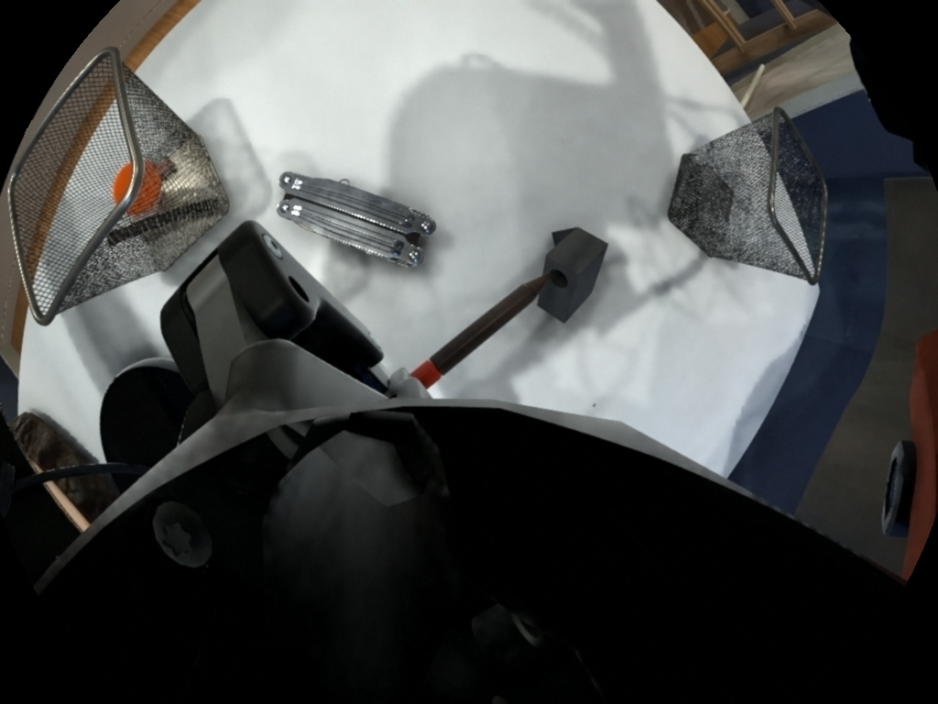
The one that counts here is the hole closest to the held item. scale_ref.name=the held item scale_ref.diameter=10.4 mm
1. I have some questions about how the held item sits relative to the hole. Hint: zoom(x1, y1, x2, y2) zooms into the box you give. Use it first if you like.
zoom(490, 210, 590, 310)
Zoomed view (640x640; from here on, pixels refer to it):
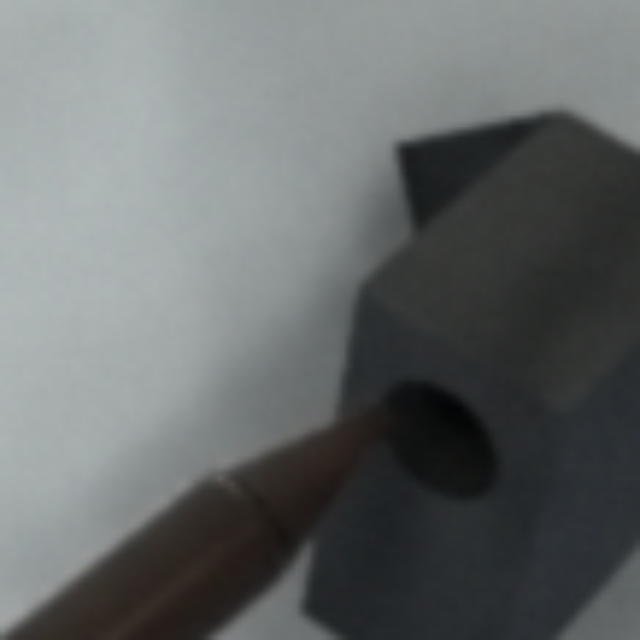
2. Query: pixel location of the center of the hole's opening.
(438, 441)
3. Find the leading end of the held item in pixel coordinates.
(384, 412)
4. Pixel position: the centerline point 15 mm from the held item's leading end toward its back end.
(254, 517)
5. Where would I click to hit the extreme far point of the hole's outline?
(405, 471)
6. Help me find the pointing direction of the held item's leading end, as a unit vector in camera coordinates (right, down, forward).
[0.75, -0.62, 0.21]
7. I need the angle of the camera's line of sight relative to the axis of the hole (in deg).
50
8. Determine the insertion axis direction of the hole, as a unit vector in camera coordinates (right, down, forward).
[0.68, -0.64, 0.36]
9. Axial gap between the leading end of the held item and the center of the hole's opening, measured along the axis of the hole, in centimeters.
0.50 cm
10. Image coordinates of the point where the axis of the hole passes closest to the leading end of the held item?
(404, 473)
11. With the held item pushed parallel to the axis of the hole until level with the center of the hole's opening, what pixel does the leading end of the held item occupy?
(418, 380)
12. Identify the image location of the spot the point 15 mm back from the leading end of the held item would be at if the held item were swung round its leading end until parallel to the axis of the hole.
(273, 515)
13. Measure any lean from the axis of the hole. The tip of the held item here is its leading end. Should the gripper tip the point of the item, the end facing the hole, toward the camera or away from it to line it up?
Away from it
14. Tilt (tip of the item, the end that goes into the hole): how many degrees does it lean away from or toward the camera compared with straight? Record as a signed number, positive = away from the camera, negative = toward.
-9°
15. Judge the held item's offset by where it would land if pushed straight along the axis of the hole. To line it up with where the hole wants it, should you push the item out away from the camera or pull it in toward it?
Push out
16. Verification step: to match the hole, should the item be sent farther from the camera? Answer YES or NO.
YES
